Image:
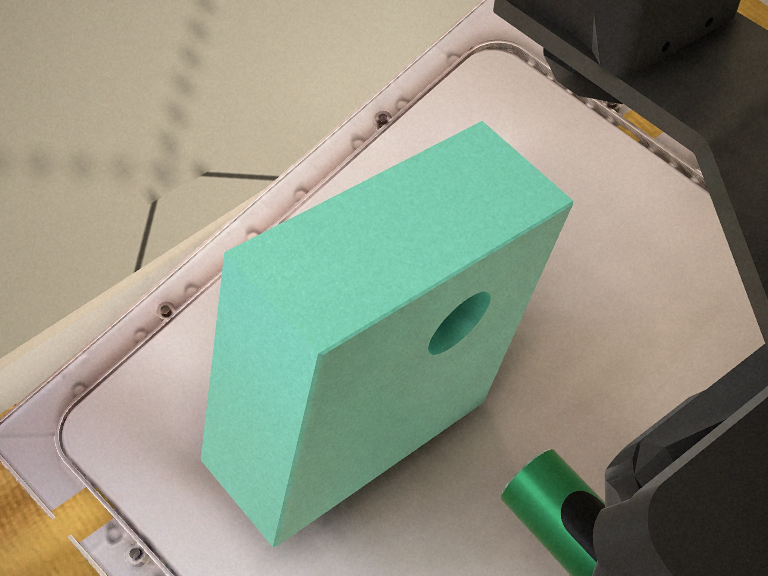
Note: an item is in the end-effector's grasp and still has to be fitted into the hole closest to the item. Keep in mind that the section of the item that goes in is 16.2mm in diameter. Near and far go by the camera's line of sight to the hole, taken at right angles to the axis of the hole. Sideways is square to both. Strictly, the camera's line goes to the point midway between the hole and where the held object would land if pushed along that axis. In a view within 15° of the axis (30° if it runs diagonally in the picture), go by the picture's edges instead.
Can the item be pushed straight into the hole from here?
No. Shift the item 13.1 mm to the right and 1.3 mm toward the viewer. Then slide it straight in.
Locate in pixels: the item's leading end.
(525, 472)
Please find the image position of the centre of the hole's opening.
(459, 323)
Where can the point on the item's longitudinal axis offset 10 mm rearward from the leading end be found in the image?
(557, 506)
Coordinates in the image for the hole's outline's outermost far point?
(468, 333)
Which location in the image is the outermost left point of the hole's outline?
(429, 353)
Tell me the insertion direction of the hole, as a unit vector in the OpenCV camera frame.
[-0.65, -0.66, 0.38]
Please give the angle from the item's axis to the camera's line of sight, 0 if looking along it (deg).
78
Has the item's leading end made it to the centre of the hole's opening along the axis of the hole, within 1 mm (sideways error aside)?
No
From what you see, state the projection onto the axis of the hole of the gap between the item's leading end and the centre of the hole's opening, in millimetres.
34.4
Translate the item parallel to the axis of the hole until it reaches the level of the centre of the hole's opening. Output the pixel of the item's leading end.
(420, 365)
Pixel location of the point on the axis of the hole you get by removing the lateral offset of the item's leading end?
(567, 429)
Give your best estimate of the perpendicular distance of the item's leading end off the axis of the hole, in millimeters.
13.1
